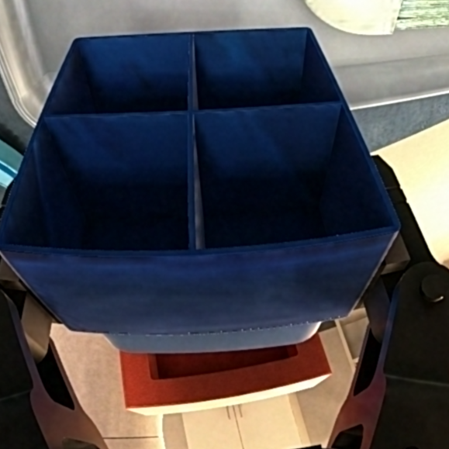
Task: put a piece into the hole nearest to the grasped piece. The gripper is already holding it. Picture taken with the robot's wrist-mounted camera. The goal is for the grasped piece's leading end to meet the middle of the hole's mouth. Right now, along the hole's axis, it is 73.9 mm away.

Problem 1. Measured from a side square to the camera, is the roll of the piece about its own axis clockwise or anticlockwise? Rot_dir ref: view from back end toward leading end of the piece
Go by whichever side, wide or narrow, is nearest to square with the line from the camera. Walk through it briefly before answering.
Across its leading end, its midline runs from (109, 260) to (305, 249)
Square to the camera, that would run from (108, 265) to (304, 244)
So it's rolled about 4° clockwise
Answer: Clockwise
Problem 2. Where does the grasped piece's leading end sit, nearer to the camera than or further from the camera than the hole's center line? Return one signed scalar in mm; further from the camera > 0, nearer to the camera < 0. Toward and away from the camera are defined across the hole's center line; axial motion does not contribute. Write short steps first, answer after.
Leading end at (207, 258), hole at (212, 306)
Gap along the axis ≈ 73.9 mm
Pushed straight in, it lands at (215, 322)
Its miss has a component of 16.9 px nearer to the camera
Scale that way ≈ 1.97 px/mm
Offset = 16.9 / 1.97 = 8.6 mm
Answer: -8.6
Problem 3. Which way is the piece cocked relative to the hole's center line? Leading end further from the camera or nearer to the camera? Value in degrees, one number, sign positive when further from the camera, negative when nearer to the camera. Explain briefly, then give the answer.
Leading end at (207, 258)
50 mm back along its center line: (193, 145)
If it were straight, that would be at (196, 156)
The difference has a component of 11.7 px further from the camera
At about 3.65 px/mm, that's 11.7 / 3.65 = 3.2 mm
Its back end leans asin(3.2 / 50) = 4° that way, so its leading end points nearer to the camera
Answer: -4
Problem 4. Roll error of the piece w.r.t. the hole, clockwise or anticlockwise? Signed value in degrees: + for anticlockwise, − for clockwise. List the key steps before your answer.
Across its leading end, its midline runs from (109, 260) to (305, 249)
Matched to the hole, that would run from (108, 269) to (302, 240)
So it's rolled about 6° clockwise
Answer: -6
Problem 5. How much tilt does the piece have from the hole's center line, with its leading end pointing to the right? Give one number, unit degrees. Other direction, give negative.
0
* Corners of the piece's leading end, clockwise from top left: (118, 186), (288, 177), (325, 339), (101, 351)
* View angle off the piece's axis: 29°
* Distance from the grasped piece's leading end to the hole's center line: 8.6 mm
